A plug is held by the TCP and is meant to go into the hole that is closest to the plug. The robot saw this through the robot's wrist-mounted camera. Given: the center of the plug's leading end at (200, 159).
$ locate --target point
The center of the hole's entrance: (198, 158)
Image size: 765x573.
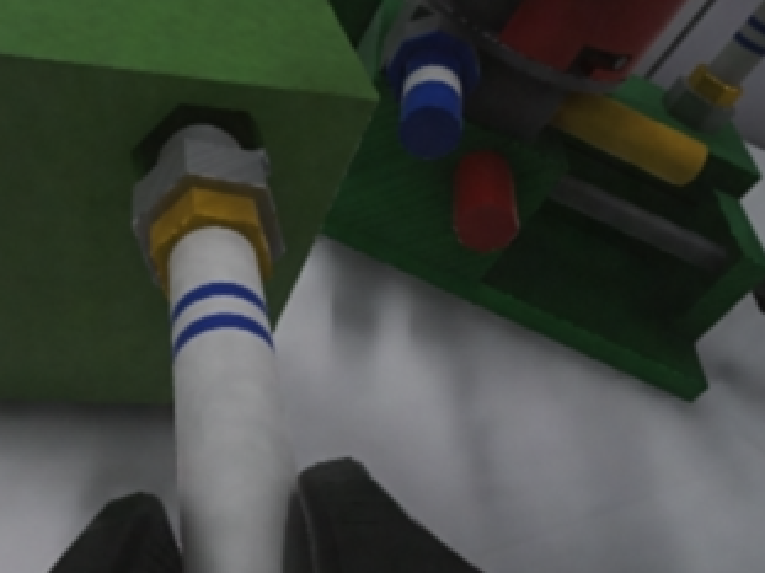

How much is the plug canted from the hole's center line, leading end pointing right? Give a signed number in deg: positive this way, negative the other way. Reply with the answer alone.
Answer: 4

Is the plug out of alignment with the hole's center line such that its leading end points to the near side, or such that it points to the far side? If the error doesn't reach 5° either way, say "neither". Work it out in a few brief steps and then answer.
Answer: Leading end at (200, 159)
50 mm back along its center line: (219, 322)
If it were straight, that would be at (257, 368)
The difference has a component of 47.7 px to the near side
At about 4.44 px/mm, that's 47.7 / 4.44 = 10.7 mm
Its back end leans asin(10.7 / 50) = 12° that way, so its leading end points to the far side
=> Far side

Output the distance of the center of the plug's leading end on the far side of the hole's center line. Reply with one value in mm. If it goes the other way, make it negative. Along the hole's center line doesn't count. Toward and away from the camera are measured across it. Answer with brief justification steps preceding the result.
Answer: Leading end at (200, 159), hole at (198, 158)
Gap along the axis ≈ 8.3 mm
Pushed straight in, it lands at (192, 132)
Its miss has a component of 26.5 px to the near side
Scale that way ≈ 4.06 px/mm
Offset = 26.5 / 4.06 = 6.5 mm
=> -6.5

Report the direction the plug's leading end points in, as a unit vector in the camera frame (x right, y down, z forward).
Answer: [-0.02, -0.54, 0.84]

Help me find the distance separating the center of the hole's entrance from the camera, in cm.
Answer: 18.1 cm
